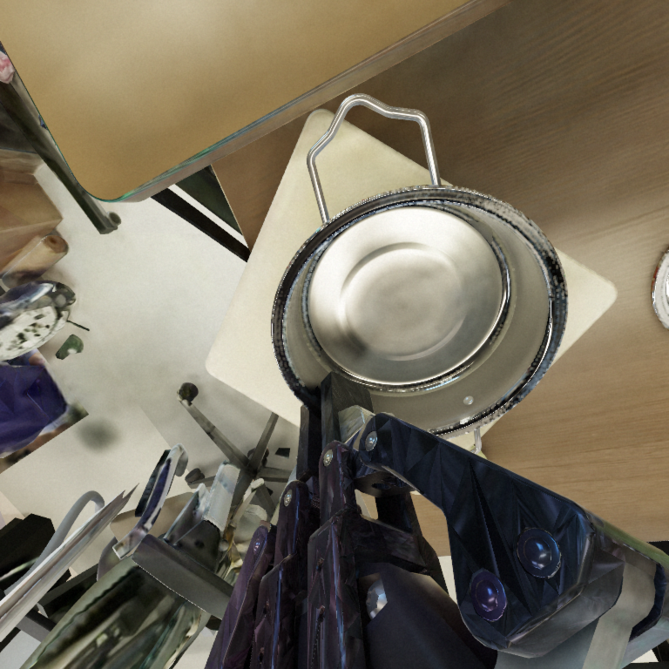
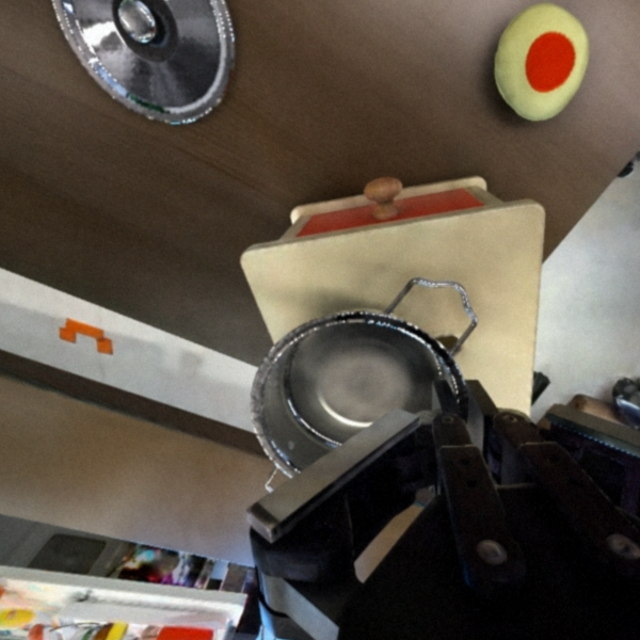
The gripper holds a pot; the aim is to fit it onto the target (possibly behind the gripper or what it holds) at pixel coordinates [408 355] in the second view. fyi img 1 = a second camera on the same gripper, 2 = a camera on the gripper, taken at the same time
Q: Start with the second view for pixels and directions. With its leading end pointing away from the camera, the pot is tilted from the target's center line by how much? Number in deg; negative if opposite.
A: 12
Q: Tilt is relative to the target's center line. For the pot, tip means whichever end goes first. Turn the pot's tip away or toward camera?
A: toward
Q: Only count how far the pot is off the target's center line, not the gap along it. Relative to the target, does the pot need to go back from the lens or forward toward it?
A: Forward toward the lens, 5 mm.
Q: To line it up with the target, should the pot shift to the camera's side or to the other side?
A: the camera's side
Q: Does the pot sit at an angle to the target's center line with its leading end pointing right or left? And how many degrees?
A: 0°
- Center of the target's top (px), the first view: x=376, y=337
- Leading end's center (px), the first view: x=402, y=306
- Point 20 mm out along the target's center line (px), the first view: x=372, y=354
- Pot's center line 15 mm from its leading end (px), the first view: x=408, y=322
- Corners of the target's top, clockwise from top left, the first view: x=313, y=99, x=628, y=289, x=419, y=500, x=200, y=370
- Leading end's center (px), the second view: x=364, y=383
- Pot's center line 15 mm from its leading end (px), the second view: x=362, y=398
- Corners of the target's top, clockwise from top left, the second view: x=233, y=254, x=548, y=202, x=530, y=426, x=319, y=454
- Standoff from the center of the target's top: 18 mm
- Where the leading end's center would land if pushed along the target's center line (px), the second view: x=366, y=362
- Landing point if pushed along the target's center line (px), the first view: x=403, y=294
